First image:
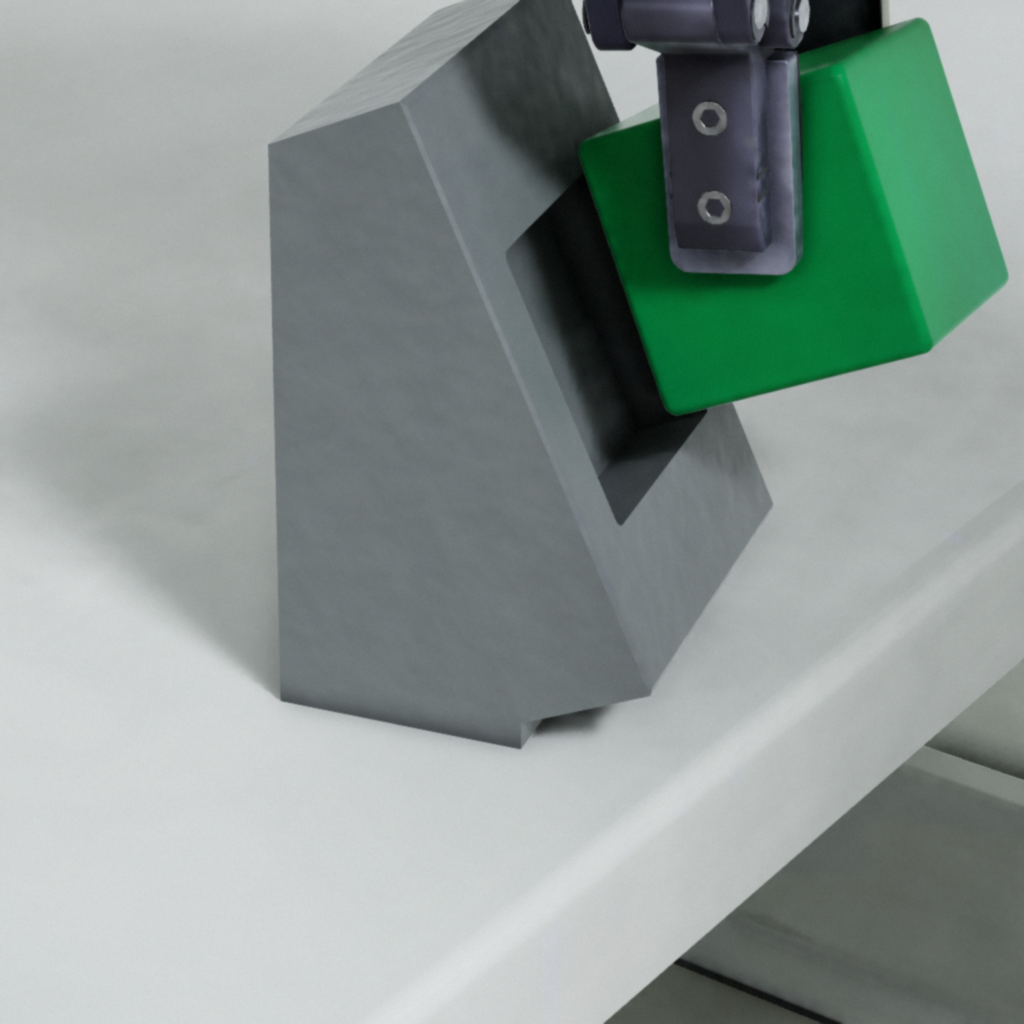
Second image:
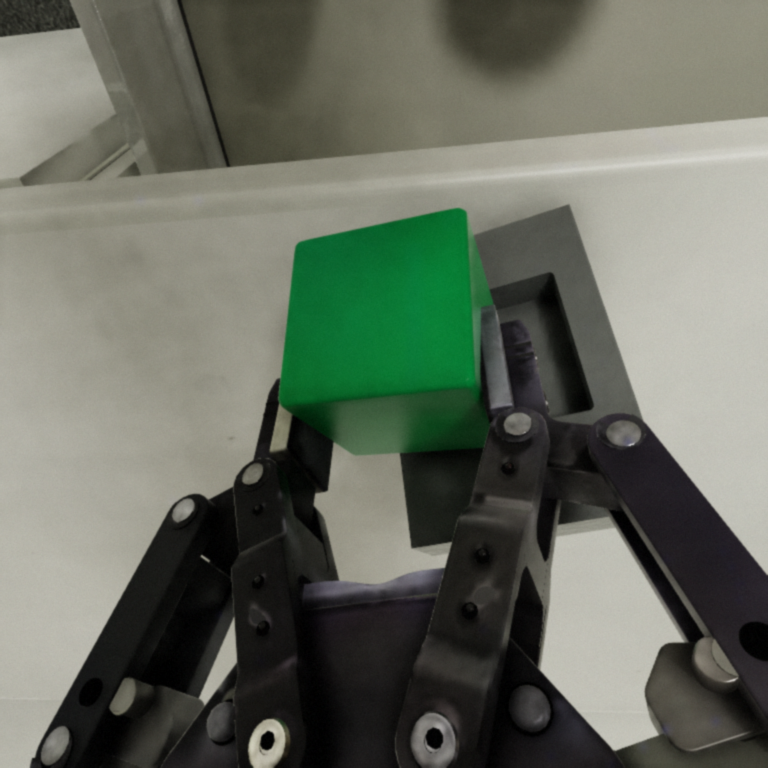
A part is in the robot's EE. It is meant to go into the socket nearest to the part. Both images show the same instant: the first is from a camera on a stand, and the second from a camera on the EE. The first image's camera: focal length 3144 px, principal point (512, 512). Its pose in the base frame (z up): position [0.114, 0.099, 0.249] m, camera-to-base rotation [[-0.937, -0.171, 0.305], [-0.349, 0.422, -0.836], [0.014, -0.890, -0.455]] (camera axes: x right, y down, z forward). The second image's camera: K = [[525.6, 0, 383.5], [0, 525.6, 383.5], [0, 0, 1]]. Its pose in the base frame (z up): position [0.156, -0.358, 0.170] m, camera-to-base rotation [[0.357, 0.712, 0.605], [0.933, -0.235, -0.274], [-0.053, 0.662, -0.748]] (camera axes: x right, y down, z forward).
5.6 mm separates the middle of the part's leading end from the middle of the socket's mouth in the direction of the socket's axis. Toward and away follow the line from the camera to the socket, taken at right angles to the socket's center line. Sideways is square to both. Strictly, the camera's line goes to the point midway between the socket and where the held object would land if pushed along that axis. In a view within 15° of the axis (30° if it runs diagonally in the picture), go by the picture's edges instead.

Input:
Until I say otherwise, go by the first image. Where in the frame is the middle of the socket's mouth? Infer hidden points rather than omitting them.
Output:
(611, 335)

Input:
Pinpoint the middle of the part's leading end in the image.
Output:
(671, 251)

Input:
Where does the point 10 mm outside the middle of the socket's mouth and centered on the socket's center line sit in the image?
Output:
(663, 321)

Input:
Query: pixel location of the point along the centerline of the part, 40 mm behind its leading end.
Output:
(877, 193)

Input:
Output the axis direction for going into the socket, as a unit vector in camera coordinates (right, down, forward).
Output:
[-0.86, 0.21, 0.47]

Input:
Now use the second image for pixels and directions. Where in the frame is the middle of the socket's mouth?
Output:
(494, 355)

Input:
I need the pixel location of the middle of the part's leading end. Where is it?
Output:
(424, 379)

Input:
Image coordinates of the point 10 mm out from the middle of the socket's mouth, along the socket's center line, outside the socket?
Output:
(489, 341)

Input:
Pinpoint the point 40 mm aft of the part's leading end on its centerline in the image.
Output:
(384, 321)

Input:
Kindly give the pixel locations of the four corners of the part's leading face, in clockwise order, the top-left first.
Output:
(358, 324), (494, 303), (504, 447), (352, 457)

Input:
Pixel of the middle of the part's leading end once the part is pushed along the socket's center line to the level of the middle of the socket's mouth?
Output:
(428, 386)

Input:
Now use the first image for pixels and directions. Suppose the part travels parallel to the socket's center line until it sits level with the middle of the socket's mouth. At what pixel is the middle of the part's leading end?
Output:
(643, 259)

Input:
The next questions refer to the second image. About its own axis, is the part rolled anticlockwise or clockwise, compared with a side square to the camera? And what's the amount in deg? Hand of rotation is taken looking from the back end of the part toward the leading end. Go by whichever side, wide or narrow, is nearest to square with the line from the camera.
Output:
clockwise, 30.9 degrees

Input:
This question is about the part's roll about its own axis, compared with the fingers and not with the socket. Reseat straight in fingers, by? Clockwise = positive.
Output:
-6.4°

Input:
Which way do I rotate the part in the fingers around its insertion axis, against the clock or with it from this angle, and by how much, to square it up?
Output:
Against the clock, 6.4°

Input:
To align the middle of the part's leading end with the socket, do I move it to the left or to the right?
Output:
right

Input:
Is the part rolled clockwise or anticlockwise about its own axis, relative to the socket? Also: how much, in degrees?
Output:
clockwise, 7.8 degrees

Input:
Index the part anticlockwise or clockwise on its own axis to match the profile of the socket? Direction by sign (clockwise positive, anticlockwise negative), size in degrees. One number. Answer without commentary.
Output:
-7.8

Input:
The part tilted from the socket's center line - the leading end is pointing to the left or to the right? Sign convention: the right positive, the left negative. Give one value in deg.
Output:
-0.9

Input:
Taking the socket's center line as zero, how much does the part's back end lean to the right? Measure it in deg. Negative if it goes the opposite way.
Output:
0.9

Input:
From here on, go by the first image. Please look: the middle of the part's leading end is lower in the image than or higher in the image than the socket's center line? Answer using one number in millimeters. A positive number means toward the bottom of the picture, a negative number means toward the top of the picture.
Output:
-11

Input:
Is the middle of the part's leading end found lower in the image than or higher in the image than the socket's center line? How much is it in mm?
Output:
higher, 11 mm
